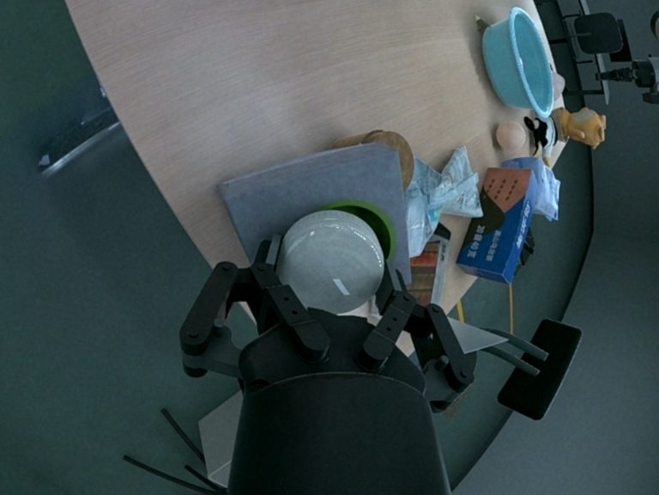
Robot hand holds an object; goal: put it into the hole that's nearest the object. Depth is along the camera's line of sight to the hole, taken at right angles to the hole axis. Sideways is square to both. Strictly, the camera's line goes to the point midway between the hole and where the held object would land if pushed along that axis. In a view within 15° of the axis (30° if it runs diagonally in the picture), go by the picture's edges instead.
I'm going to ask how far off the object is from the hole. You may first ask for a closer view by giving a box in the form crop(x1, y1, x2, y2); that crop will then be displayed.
crop(210, 120, 450, 360)
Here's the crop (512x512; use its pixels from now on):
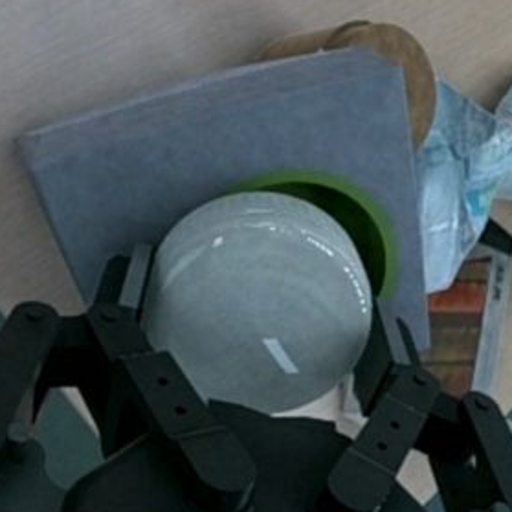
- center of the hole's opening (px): (285, 282)
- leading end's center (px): (256, 292)
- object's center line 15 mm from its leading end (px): (258, 316)
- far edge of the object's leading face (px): (292, 373)
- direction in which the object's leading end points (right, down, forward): [-0.03, -0.45, 0.89]
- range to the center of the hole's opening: 22.6 cm
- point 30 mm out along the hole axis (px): (309, 330)
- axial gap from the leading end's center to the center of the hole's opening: 10 mm
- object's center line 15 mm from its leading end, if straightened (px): (267, 317)
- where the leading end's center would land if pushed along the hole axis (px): (250, 277)
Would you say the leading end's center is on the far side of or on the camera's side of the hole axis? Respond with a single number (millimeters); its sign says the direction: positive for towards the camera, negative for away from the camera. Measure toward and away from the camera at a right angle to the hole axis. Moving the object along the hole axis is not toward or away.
8
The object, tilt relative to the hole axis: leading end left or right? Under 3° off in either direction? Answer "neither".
right
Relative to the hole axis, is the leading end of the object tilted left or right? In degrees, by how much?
8° right
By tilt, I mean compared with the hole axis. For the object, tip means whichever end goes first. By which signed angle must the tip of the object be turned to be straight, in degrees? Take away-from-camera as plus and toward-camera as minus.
-6°
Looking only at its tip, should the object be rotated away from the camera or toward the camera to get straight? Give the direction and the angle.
Toward the camera, 6°
